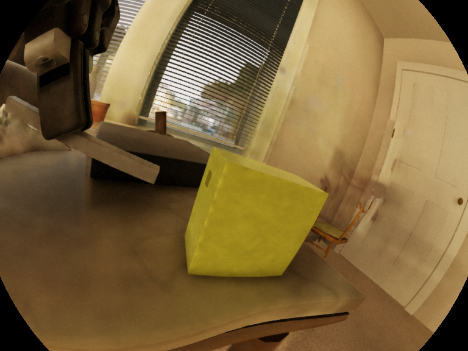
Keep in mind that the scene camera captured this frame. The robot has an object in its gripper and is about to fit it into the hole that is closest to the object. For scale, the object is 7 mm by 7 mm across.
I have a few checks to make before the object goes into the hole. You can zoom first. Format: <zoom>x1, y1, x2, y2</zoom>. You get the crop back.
<zoom>80, 90, 260, 270</zoom>
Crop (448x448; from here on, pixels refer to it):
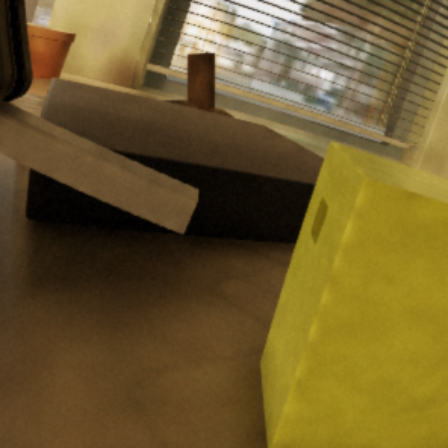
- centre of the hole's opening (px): (319, 220)
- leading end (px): (190, 211)
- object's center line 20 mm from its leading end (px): (89, 167)
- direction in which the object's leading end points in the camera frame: [0.79, 0.37, 0.49]
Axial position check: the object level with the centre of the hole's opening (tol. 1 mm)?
no
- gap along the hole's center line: 23 mm
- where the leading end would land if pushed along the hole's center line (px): (312, 243)
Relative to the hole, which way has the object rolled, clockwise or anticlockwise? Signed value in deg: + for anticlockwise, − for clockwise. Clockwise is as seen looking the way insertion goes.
-2
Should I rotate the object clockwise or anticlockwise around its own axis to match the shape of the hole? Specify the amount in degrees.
anticlockwise, 2°
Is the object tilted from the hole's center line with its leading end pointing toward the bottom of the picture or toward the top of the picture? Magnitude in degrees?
down, 7°
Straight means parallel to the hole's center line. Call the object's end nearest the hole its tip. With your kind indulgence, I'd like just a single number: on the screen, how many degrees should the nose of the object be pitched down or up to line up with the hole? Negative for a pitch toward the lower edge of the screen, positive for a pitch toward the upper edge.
+7°
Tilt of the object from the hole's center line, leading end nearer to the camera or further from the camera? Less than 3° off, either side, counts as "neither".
further
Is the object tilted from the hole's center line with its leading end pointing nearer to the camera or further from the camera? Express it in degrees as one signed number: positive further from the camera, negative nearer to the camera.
10
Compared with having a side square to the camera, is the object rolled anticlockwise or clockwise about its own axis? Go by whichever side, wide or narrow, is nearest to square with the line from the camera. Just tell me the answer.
clockwise
